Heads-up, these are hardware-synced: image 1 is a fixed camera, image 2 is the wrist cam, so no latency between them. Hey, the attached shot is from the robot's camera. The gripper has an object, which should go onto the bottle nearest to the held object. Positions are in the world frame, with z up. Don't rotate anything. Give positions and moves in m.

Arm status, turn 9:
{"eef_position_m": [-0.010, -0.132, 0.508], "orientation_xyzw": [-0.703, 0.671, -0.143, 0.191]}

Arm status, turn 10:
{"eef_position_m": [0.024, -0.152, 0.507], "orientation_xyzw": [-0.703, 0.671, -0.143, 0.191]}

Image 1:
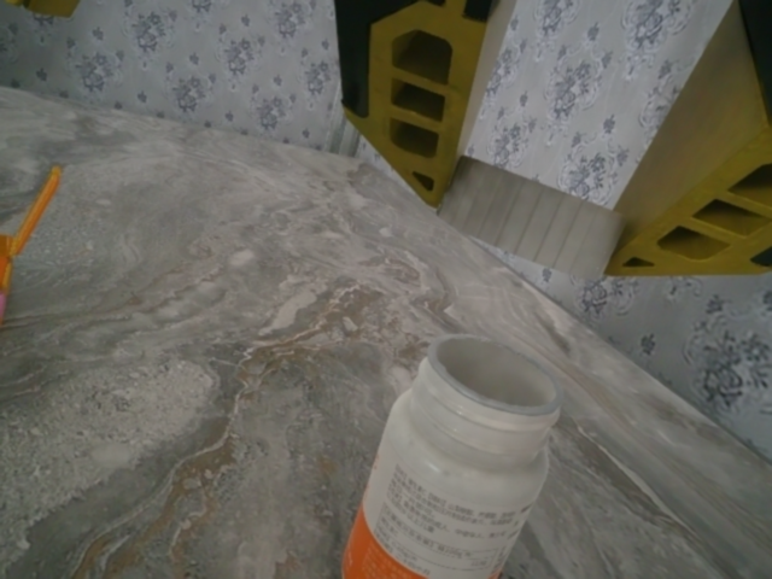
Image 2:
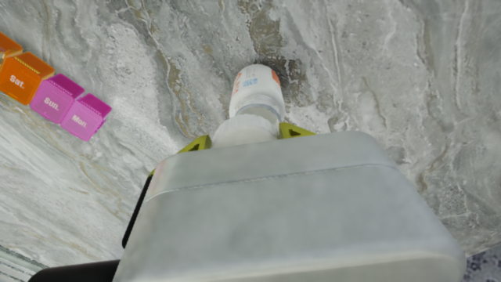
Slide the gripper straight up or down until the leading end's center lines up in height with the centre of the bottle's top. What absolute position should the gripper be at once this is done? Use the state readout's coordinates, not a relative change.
[0.024, -0.152, 0.476]
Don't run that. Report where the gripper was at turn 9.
[-0.010, -0.132, 0.508]
